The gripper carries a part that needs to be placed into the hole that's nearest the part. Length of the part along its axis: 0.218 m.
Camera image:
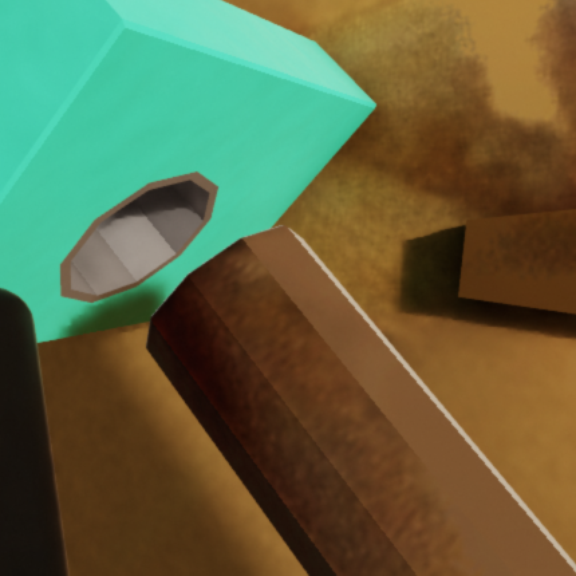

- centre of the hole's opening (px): [142, 239]
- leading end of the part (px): [224, 288]
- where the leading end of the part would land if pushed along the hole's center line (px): [140, 185]

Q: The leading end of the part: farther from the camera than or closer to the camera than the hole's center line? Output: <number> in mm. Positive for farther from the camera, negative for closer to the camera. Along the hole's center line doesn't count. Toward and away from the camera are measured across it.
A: -20.8

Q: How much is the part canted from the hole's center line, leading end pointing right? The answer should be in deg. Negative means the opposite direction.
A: 1.3
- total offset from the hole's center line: 21.8 mm
